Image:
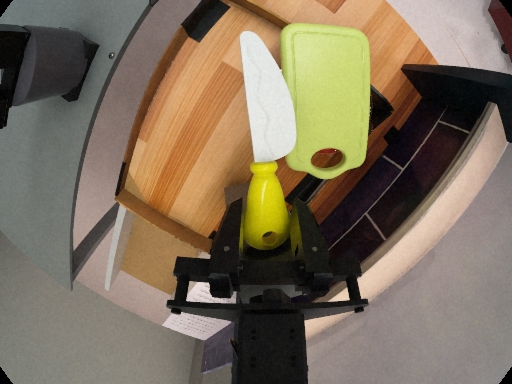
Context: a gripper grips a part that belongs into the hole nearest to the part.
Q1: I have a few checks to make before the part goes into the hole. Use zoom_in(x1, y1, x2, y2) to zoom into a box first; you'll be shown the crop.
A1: zoom_in(80, 50, 360, 330)
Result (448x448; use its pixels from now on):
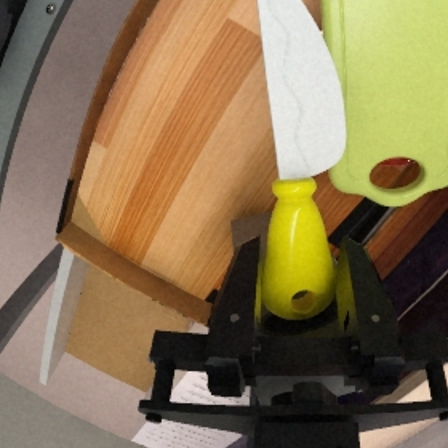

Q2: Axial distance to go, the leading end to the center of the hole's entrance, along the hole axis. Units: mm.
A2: 1.6 mm

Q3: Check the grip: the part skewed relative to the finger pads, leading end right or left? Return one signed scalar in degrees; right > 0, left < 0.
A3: +4

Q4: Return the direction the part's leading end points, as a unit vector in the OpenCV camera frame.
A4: [0.05, 0.96, 0.28]

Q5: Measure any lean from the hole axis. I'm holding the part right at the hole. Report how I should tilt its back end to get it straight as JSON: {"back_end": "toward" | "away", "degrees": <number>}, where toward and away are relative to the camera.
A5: {"back_end": "toward", "degrees": 11}

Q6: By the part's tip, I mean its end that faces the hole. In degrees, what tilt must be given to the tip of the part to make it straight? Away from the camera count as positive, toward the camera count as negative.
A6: +11°

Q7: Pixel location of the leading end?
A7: (300, 317)

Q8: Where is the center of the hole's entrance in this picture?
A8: (300, 317)

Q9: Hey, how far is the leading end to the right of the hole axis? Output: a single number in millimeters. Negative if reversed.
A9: +0.1

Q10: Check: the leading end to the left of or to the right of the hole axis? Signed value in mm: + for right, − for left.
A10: +0.1

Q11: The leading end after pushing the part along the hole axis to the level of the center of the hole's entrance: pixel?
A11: (300, 319)

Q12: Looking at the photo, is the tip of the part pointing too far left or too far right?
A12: It's pointing too far left.

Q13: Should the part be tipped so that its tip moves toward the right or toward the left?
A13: Its tip should move toward the right.

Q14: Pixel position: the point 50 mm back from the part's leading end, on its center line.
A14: (296, 203)

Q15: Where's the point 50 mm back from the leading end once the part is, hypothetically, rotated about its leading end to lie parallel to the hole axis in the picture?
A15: (283, 214)

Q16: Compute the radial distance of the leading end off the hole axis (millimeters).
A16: 1.7 mm
